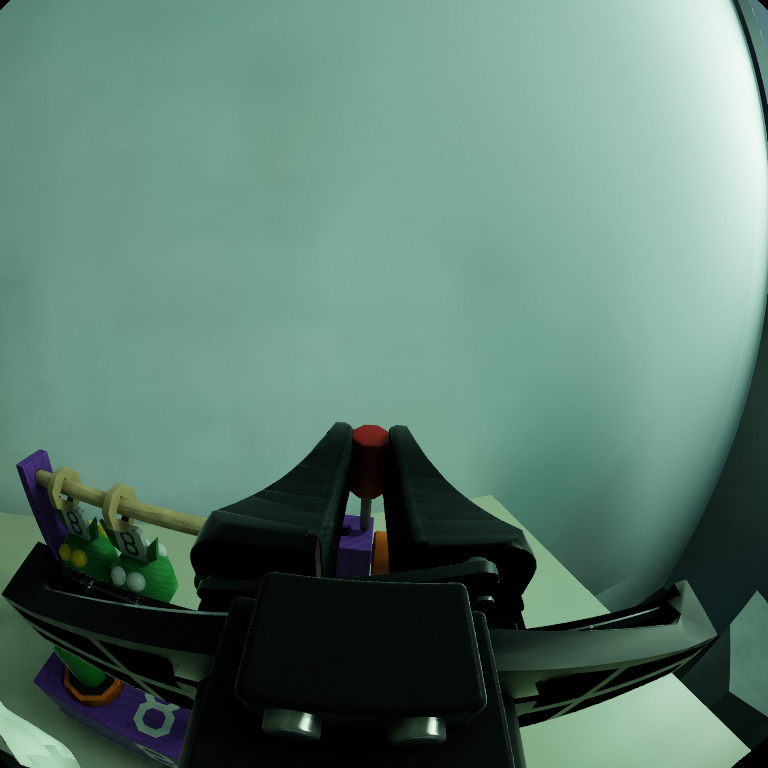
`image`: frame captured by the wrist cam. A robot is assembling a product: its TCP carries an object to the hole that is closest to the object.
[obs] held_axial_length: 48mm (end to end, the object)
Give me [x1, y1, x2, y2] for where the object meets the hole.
[320, 450, 430, 560]
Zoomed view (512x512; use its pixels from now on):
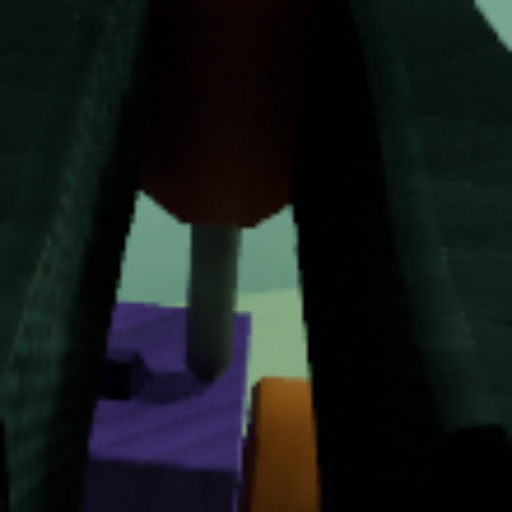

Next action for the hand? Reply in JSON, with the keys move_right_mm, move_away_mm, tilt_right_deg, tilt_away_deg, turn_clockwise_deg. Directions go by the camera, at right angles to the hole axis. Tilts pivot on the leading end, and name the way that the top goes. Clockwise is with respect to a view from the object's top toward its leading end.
{"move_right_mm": -8.5, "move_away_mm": 0.3, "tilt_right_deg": 1, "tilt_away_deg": 9, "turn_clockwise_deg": 0}
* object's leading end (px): [206, 376]
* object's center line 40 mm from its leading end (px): [230, 16]
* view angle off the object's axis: 41 degrees
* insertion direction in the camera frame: [-0.09, 0.95, 0.29]

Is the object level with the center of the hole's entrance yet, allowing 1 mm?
yes
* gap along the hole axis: 0.6 mm
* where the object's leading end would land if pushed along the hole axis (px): [206, 382]
